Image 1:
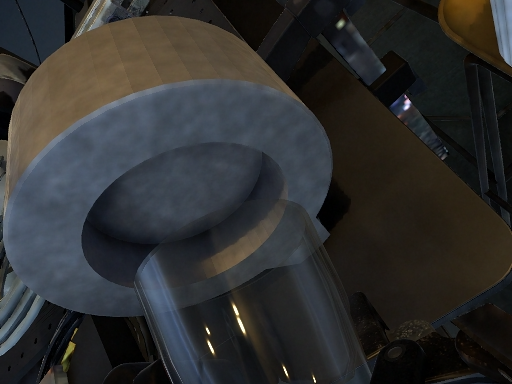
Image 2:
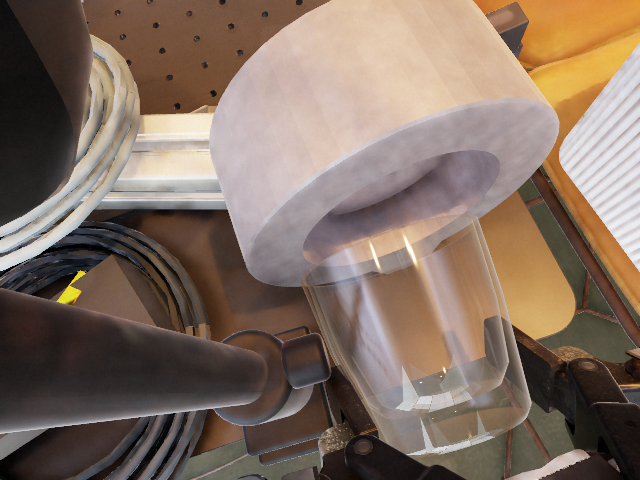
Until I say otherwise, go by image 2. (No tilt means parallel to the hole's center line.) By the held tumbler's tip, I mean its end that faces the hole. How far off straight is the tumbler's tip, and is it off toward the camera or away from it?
4°, toward the camera

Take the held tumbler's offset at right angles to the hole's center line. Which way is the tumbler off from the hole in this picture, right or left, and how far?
Left, 11 mm

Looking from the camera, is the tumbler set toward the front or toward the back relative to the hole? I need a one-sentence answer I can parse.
It is set toward the back.

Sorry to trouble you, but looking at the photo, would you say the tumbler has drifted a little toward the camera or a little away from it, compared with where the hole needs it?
away

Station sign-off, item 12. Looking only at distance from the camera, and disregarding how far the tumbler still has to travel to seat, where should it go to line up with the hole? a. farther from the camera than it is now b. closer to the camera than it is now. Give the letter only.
b

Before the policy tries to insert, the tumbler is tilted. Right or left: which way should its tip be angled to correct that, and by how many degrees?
Left, 5 degrees

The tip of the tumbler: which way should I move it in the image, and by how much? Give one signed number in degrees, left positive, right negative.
5°
